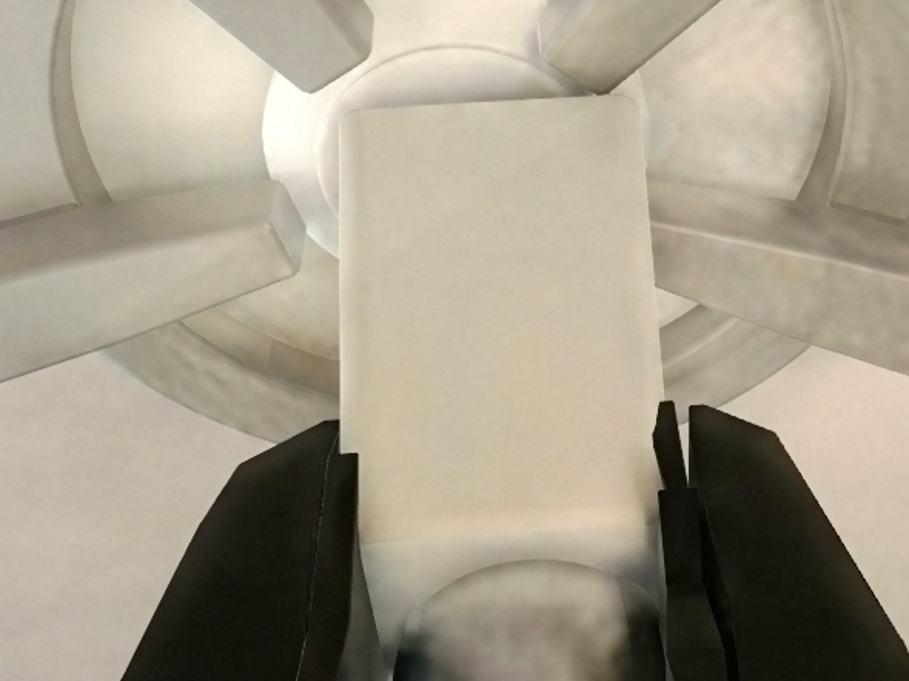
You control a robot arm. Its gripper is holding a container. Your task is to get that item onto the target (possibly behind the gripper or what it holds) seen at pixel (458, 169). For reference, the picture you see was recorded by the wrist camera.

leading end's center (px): (496, 209)
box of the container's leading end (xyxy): [336, 90, 640, 314]
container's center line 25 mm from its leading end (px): (503, 364)
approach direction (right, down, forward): [-0.05, -0.64, 0.77]
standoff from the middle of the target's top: 9 mm
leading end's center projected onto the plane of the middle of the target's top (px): (495, 167)

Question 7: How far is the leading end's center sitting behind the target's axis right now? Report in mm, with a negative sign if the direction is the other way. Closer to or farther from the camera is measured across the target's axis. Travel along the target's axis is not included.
0

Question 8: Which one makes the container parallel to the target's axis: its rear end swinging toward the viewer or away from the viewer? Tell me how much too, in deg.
4° toward

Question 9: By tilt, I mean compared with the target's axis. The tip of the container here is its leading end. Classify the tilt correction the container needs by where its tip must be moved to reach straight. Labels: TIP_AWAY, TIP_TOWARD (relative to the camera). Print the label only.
TIP_AWAY

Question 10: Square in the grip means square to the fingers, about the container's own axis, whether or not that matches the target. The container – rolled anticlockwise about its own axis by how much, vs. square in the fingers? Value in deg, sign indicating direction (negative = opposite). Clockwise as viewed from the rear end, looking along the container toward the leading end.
-1

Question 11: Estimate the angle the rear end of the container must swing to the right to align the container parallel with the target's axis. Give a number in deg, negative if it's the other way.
-1
